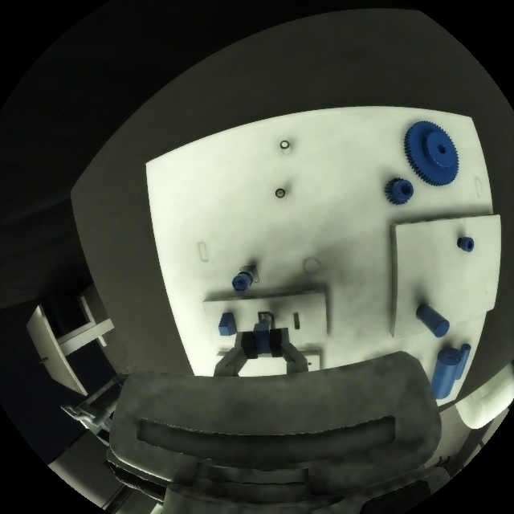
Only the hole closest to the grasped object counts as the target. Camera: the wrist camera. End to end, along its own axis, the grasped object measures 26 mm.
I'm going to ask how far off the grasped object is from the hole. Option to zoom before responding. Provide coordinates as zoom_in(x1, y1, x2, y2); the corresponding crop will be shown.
zoom_in(200, 290, 300, 390)
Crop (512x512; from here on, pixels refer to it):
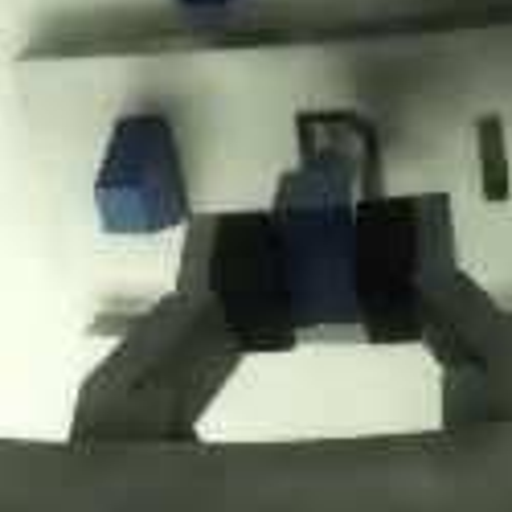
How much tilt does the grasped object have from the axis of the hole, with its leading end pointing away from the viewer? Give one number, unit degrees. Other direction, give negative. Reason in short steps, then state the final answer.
Leading end at x=334, y=194
20 mm back along its center line: x=323, y=252
If it were straight, that would be at x=308, y=256
The difference has a component of 9.0 px toward the viewer
At about 5.16 px/mm, that's 9.0 / 5.16 = 1.7 mm
Its back end leans asin(1.7 / 20) = 5° that way, so its leading end points away from the viewer
So: 5
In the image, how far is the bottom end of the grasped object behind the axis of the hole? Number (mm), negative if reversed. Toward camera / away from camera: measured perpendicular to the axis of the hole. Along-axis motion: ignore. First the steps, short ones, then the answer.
Leading end at x=334, y=194, hole at x=342, y=166
Gap along the axis ≈ 10.6 mm
Pushed straight in, it lands at x=345, y=165
Its miss has a component of 1.4 px toward the viewer
Scale that way ≈ 4.71 px/mm
Offset = 1.4 / 4.71 = 0.3 mm
So: -0.3
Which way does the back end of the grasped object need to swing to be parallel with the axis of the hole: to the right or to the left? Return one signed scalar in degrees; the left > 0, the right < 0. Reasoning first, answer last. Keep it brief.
Leading end at x=334, y=194
20 mm back along its center line: x=323, y=252
If it were straight, that would be at x=308, y=256
The difference has a component of 12.5 px to the right
At about 6.45 px/mm, that's 12.5 / 6.45 = 1.9 mm
Its back end leans asin(1.9 / 20) = 5° that way, so its leading end points to the left
So: 5
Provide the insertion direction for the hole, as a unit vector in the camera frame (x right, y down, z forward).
[0.23, -0.18, 0.96]
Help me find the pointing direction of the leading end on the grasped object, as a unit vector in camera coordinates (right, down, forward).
[0.12, -0.13, 0.99]
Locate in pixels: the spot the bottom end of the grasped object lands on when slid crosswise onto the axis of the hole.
x=330, y=194
